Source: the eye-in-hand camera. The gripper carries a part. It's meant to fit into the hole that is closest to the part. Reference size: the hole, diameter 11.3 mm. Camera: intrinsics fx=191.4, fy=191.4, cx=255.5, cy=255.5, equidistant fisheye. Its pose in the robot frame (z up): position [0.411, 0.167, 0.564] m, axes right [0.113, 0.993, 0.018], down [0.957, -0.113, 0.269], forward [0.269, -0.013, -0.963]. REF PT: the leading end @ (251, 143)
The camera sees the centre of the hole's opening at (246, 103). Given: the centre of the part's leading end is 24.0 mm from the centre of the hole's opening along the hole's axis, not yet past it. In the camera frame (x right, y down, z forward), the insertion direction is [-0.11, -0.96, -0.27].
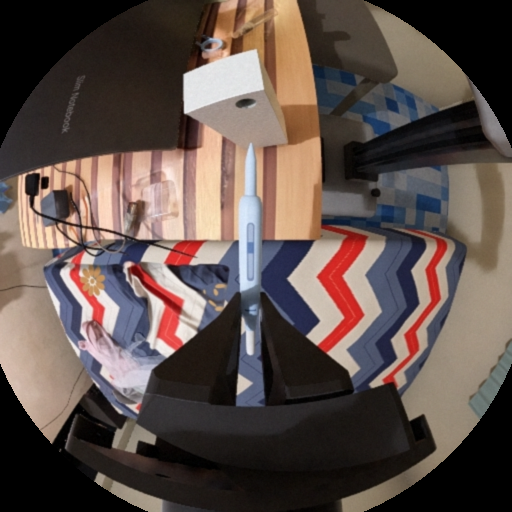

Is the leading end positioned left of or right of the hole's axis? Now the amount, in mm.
Right, 0.1 mm
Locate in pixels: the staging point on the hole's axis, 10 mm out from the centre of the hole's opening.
(248, 119)
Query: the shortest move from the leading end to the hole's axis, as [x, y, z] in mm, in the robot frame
[0.0, -0.1, -0.3]
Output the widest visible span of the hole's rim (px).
22 px
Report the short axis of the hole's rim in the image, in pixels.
10 px
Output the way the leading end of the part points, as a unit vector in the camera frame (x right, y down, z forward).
[0.01, -0.94, -0.34]
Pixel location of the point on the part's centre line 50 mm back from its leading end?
(250, 239)
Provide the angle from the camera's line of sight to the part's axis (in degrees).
76°
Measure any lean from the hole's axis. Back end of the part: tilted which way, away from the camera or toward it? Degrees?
Away from the camera, 4°
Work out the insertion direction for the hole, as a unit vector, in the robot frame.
[-1.00, 0.00, 0.00]
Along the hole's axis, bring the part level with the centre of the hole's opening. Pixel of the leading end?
(246, 103)
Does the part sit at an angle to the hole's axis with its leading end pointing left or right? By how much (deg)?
Right, 7°
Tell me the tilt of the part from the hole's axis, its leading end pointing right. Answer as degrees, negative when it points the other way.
7
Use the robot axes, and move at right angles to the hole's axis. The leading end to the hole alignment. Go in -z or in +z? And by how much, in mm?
-z, 0.3 mm
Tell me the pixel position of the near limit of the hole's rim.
(245, 98)
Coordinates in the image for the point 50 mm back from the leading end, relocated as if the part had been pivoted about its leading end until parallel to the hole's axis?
(262, 240)
